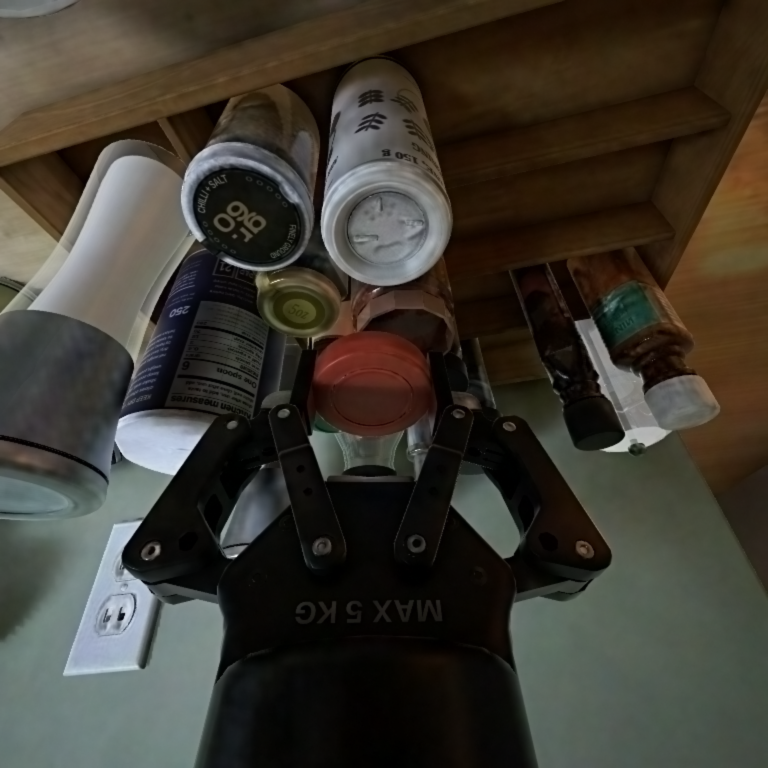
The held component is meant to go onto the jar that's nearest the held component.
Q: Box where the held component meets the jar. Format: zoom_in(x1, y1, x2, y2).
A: zoom_in(250, 250, 510, 510)
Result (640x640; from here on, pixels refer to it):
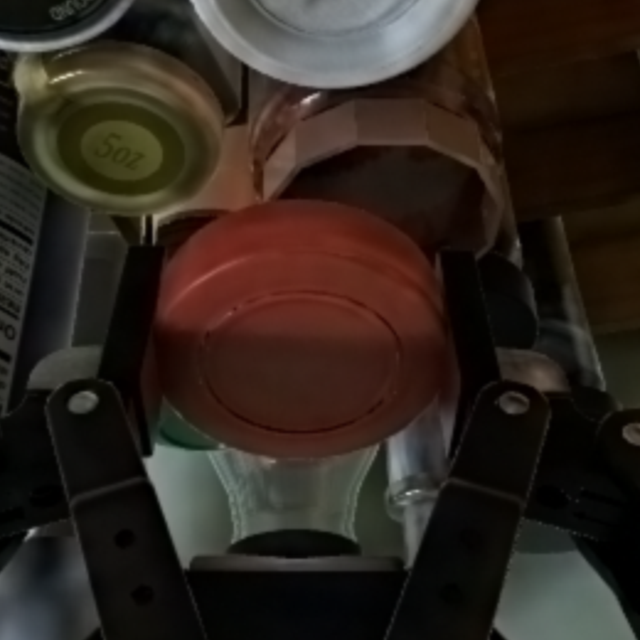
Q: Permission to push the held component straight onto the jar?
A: No. Swing the held component's tail end 12 degrees away from the camera, pivoting on its leading end. Move the held component 17.2 mm right and 4.1 mm toward the camera. Then push it straight on.
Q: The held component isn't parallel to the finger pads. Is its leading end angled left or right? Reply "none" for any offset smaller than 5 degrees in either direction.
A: none
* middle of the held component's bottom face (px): [299, 314]
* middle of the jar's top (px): [381, 226]
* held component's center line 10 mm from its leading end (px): [300, 350]
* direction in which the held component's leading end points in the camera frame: [-0.03, -0.69, 0.73]
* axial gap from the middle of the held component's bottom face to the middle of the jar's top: 17.7 mm
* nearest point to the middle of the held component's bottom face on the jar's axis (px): [387, 296]
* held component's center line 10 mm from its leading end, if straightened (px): [300, 357]
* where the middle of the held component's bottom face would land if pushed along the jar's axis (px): [298, 244]
